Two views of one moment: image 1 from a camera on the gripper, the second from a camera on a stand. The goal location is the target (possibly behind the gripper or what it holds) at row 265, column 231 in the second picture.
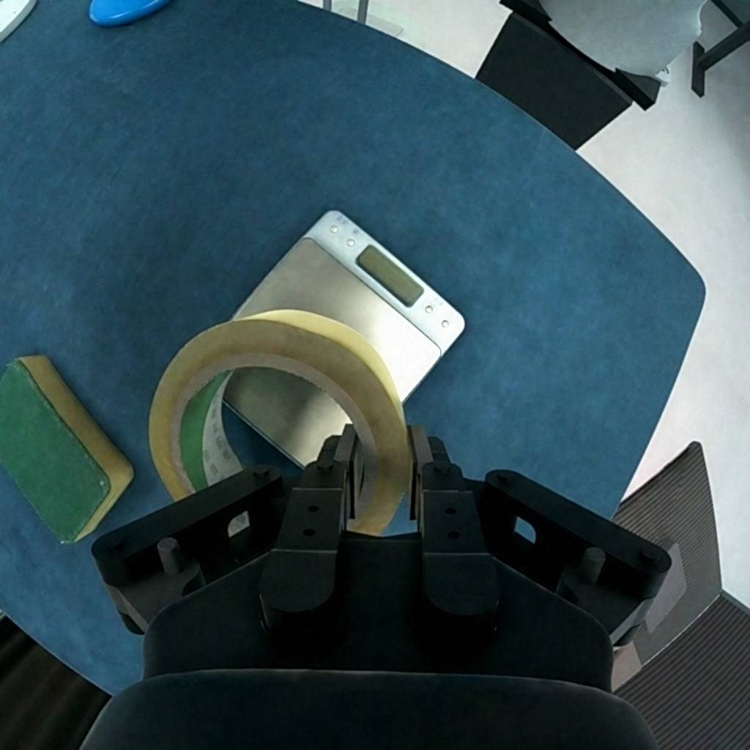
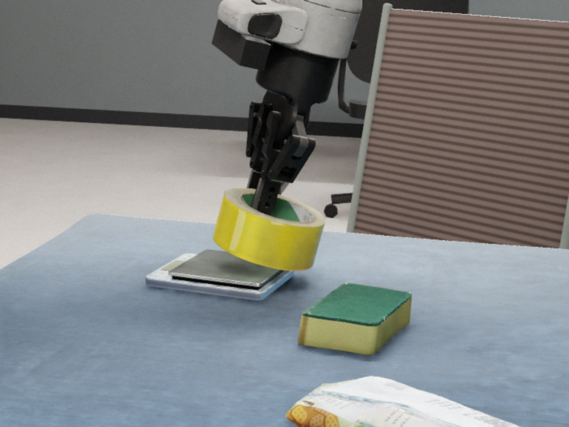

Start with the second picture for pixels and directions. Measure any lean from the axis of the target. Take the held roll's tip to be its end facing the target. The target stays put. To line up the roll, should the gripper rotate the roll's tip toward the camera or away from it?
Rotate the tip 2.9° toward the camera.
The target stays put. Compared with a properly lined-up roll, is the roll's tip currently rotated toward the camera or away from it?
The tip is rotated 2.9° away from the camera.
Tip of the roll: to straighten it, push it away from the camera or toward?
Toward
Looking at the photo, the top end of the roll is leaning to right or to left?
right
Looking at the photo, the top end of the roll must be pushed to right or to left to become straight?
left
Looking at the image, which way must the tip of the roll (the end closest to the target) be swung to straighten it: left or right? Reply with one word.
right
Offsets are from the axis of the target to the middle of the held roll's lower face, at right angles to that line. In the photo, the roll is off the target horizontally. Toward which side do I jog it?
The left side
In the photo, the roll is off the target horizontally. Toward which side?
The right side
